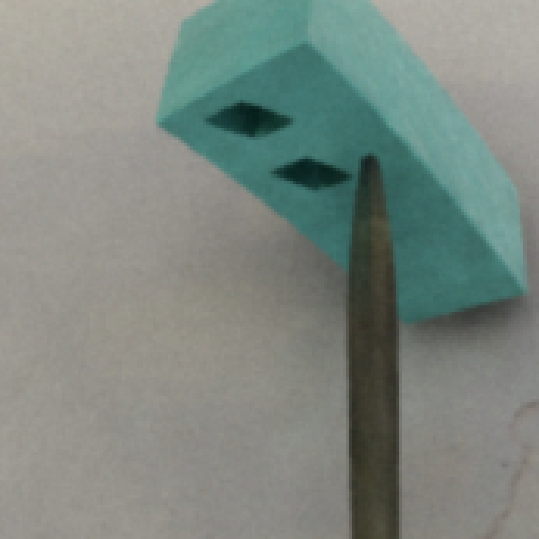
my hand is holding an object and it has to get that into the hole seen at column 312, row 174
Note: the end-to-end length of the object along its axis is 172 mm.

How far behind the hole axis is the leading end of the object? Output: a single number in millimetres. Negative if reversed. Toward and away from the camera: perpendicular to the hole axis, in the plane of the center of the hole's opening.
-7.6

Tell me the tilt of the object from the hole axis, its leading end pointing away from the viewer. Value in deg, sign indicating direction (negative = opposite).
4

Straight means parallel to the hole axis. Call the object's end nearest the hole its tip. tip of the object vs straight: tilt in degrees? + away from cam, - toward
+4°

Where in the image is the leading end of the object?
[370, 156]

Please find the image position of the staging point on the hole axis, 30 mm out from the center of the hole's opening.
[304, 298]

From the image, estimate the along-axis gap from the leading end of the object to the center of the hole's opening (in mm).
2.7

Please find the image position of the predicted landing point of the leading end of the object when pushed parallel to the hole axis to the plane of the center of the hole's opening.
[370, 146]

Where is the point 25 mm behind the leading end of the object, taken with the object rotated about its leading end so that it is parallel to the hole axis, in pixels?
[368, 260]
